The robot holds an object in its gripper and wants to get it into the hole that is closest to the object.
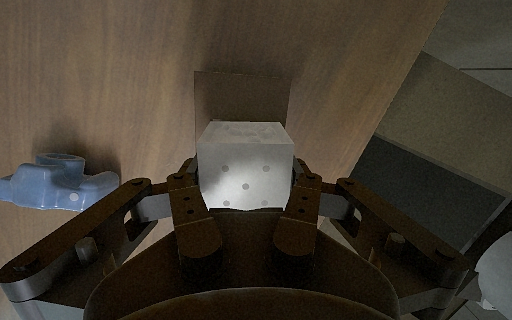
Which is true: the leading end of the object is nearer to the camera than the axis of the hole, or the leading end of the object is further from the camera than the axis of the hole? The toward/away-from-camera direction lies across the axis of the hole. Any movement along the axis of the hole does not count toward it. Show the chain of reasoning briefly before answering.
Leading end at (245, 154), hole at (239, 150)
Gap along the axis ≈ 22.2 mm
Pushed straight in, it lands at (244, 145)
Its miss has a component of 4.9 px nearer to the camera
Scale that way ≈ 1.05 px/mm
Offset = 4.9 / 1.05 = 4.7 mm
Final answer: Nearer
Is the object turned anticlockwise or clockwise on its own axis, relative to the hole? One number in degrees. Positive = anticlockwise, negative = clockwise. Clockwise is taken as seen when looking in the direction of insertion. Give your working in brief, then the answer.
Across its leading end, its midline runs from (211, 154) to (277, 154)
Matched to the hole, that would run from (211, 152) to (277, 156)
So it's rolled about 3° anticlockwise
Final answer: +3
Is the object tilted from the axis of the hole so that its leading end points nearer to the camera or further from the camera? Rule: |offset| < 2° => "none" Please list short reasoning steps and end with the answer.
Leading end at (245, 154)
50 mm back along its center line: (245, 184)
If it were straight, that would be at (246, 183)
The difference has a component of 0.9 px further from the camera
At about 1.49 px/mm, that's 0.9 / 1.49 = 0.6 mm
Its rear end leans asin(0.6 / 50) = 1° that way, so its leading end points nearer to the camera
Final answer: none
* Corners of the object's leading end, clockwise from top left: (210, 121), (280, 122), (275, 183), (213, 183)
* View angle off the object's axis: 21°
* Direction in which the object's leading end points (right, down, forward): [-0.05, -0.39, 0.92]
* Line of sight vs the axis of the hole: 19°
